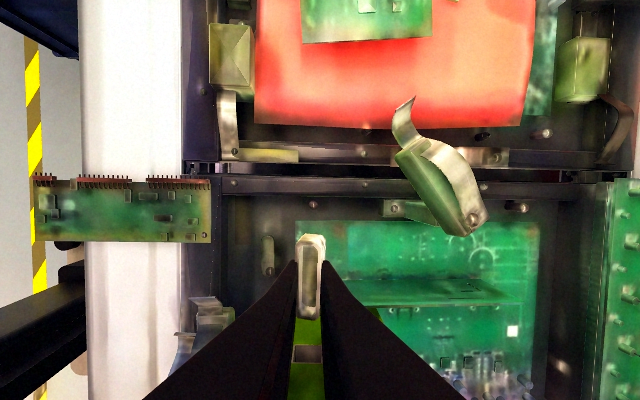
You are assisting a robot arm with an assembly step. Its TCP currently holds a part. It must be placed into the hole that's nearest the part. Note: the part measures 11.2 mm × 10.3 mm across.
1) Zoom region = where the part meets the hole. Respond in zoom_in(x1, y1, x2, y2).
zoom_in(240, 210, 430, 400)
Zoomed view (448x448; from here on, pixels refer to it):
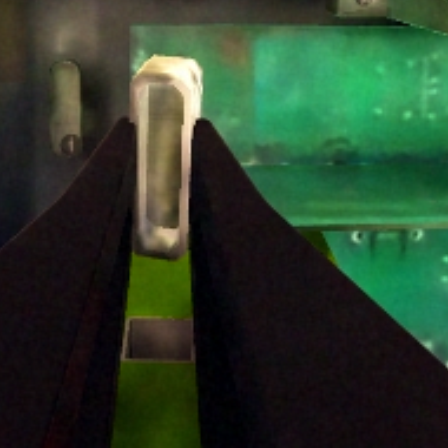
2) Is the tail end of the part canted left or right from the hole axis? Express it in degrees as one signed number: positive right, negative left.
1
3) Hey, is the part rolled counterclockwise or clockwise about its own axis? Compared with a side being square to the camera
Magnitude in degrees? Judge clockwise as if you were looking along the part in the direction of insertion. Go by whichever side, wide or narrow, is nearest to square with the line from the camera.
clockwise, 12°
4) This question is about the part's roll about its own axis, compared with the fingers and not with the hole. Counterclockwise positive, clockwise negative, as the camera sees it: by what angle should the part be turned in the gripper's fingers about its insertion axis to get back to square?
13°
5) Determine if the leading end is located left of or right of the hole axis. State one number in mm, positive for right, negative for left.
-0.1
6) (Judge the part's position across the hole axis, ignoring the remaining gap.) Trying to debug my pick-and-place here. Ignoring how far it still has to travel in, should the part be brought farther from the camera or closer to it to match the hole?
Closer
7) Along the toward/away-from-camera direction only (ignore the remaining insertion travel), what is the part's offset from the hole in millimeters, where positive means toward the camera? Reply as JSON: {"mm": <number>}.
{"mm": -4.2}
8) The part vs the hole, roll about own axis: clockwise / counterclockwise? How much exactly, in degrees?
clockwise, 11°
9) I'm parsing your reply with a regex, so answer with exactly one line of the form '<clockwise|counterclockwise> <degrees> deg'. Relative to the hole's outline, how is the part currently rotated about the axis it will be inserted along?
clockwise 11 deg
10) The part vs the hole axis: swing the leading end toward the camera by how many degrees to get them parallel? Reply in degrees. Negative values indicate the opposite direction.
9
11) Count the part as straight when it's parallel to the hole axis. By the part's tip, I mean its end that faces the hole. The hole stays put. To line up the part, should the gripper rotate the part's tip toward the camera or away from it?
Rotate the tip 9° toward the camera.
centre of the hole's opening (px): (161, 338)
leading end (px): (162, 241)
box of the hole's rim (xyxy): [124, 318, 195, 360]
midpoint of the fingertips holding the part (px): (163, 143)
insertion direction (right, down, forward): [-0.02, 1.00, 0.05]
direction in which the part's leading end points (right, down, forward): [-0.04, 0.98, 0.20]
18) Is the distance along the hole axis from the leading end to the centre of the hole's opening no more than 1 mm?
no
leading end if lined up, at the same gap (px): (162, 252)
